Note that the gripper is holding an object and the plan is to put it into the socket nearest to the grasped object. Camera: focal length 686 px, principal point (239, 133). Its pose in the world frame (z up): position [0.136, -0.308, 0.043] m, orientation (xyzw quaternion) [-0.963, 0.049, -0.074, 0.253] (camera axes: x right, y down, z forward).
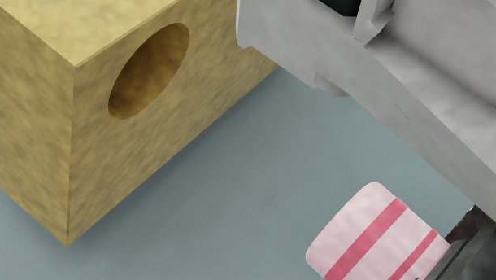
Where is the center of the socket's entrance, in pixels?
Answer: (150, 72)
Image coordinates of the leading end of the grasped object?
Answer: (337, 217)
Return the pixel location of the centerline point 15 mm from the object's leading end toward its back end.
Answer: (376, 252)
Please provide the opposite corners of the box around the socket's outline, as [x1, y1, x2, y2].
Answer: [107, 23, 189, 120]
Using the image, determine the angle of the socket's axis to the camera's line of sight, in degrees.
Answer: 67.4
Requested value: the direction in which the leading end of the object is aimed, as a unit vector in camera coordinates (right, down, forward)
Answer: [-0.71, -0.65, 0.26]
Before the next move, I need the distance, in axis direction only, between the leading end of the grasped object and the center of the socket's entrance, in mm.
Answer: 76
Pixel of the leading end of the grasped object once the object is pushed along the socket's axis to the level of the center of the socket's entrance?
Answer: (150, 72)
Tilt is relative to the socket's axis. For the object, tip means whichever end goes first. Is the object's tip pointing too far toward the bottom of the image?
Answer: No
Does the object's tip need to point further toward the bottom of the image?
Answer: Yes
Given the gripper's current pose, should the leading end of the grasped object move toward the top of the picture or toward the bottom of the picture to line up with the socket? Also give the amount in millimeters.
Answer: 0 mm
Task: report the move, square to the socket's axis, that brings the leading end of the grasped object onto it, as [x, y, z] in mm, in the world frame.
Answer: [-0.1, -0.1, -0.2]
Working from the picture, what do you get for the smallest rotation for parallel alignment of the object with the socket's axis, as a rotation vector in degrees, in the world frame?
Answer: [-1, -1, 4]
